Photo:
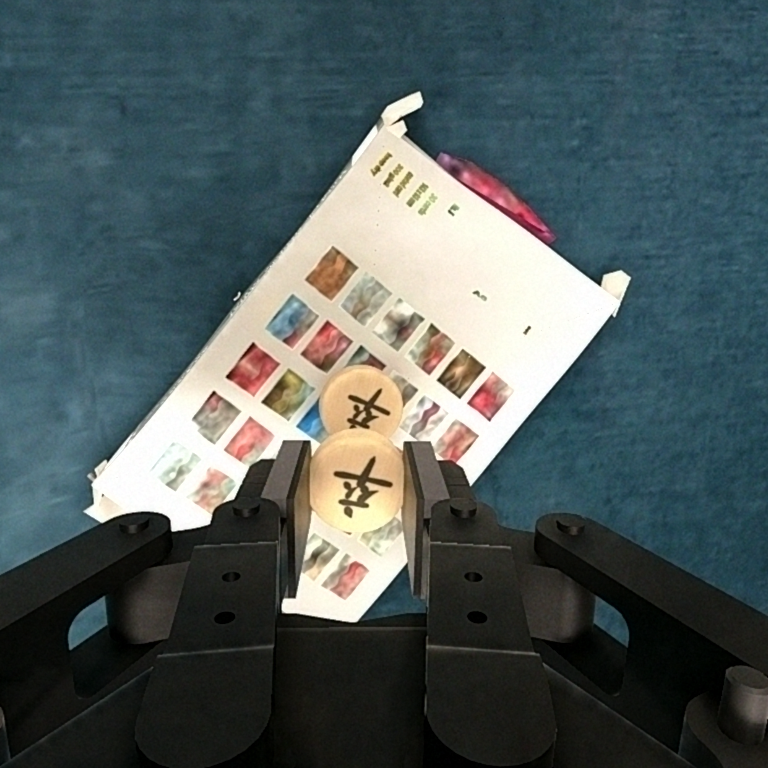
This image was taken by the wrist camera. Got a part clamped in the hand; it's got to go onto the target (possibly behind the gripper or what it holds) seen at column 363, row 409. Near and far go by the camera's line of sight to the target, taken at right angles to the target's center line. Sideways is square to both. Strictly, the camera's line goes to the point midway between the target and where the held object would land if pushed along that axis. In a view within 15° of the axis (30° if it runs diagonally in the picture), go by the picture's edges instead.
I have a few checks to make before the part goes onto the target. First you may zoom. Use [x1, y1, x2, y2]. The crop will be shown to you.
[210, 290, 500, 580]
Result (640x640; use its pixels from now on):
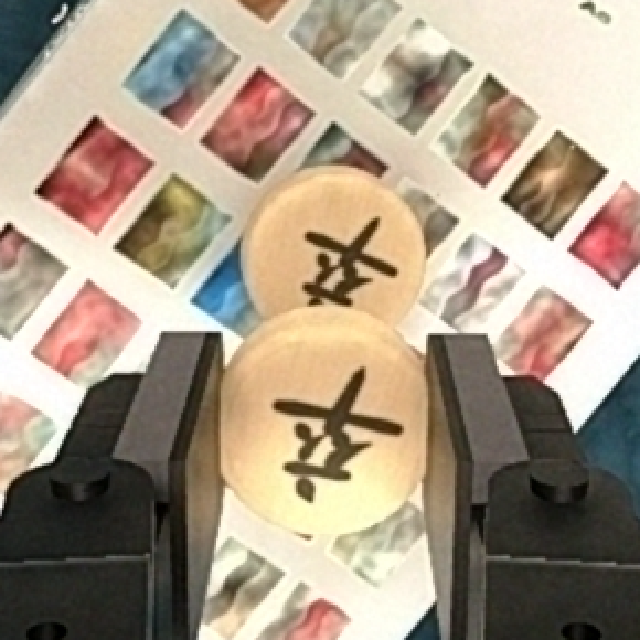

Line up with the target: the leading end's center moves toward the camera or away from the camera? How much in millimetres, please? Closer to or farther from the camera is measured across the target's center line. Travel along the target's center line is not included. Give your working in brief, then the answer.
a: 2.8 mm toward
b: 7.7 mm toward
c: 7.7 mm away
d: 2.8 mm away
Leading end at [324, 405], target at [337, 264]
Gap along the axis ≈ 26.8 mm
Pushed straight on, it lands at [299, 347]
Its miss has a component of 54.1 px away from the camera
Scale that way ≈ 7.03 px/mm
Offset = 54.1 / 7.03 = 7.7 mm
So: b

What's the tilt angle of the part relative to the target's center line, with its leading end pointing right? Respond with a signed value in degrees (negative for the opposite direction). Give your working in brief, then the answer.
Leading end at [324, 405]
10 mm back along its center line: [323, 434]
If it were straight, that would be at [336, 432]
The difference has a component of 11.7 px left
At about 8.98 px/mm, that's 11.7 / 8.98 = 1.3 mm
Its tail end leans asin(1.3 / 10) = 7° that way, so its leading end points right
So: +7

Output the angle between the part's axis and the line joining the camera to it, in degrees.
19

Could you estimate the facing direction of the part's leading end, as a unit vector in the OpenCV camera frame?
[-0.03, -0.18, 0.98]
